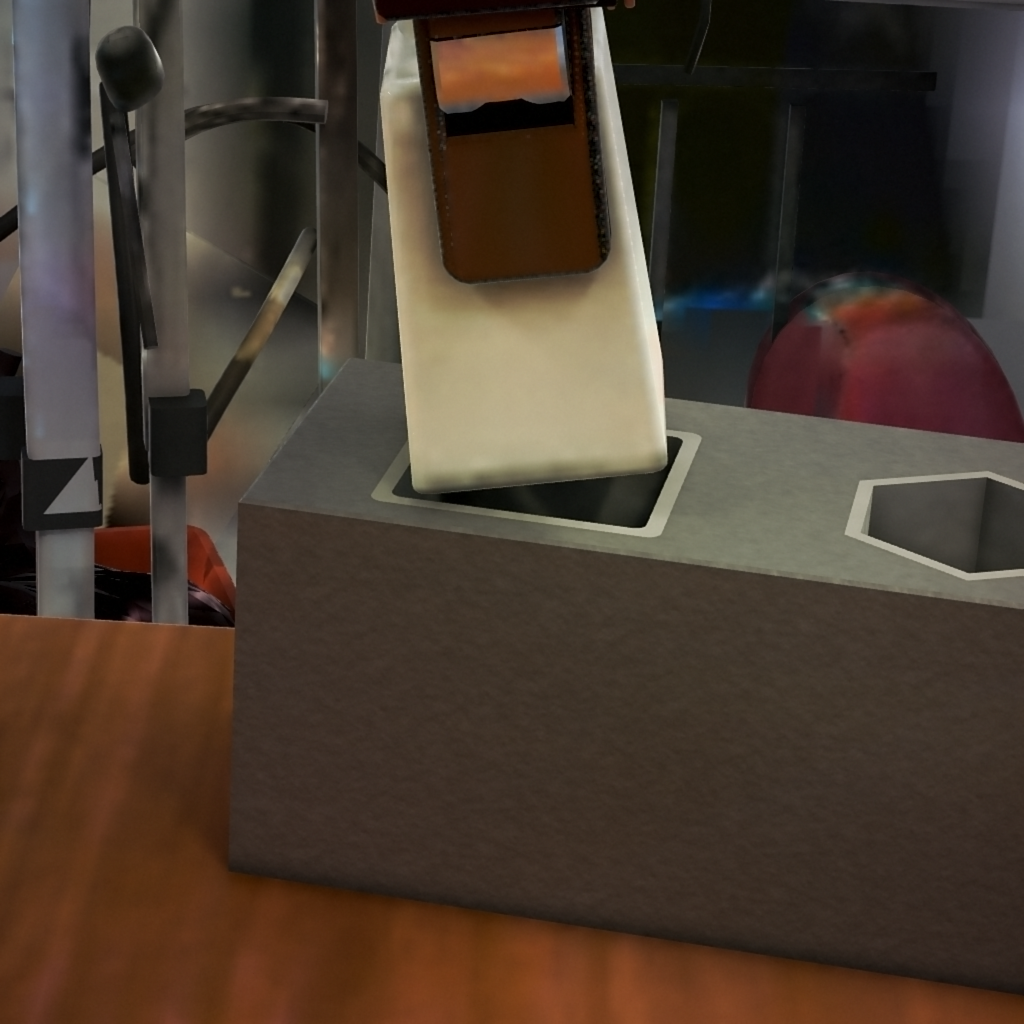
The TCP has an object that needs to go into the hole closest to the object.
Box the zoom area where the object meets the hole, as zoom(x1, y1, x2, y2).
zoom(330, 170, 820, 660)
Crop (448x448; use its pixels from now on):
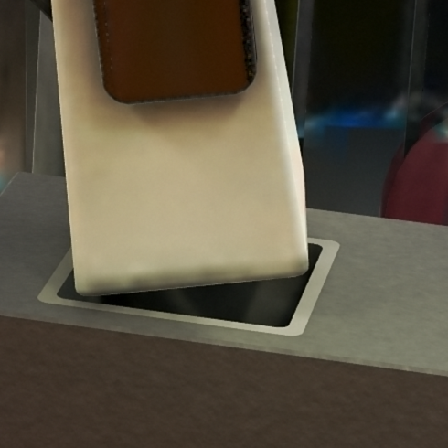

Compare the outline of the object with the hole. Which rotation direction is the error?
Counterclockwise

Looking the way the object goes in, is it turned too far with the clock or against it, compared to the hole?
Against it

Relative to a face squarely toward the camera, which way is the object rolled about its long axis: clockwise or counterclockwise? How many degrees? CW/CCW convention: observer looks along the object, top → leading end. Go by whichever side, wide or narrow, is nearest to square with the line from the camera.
Clockwise, 4°

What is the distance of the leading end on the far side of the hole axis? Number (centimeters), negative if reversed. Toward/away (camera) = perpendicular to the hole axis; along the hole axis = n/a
+0.04

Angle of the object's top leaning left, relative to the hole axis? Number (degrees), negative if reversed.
+10

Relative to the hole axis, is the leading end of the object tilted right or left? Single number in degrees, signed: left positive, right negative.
-10

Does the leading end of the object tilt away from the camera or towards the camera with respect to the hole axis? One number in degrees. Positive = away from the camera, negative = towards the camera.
+5

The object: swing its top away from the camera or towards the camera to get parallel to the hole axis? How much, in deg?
Away, 5°
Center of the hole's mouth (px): (193, 270)
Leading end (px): (194, 238)
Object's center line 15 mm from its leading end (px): (182, 149)
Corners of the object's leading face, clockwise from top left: (86, 200), (304, 178), (309, 278), (76, 301)
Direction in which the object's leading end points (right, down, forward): [0.12, 0.88, 0.46]
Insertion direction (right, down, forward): [-0.06, 0.92, 0.39]
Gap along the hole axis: 0.52 cm
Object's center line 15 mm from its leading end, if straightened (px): (200, 145)
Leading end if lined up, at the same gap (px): (195, 239)
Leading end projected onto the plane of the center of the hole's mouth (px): (192, 269)
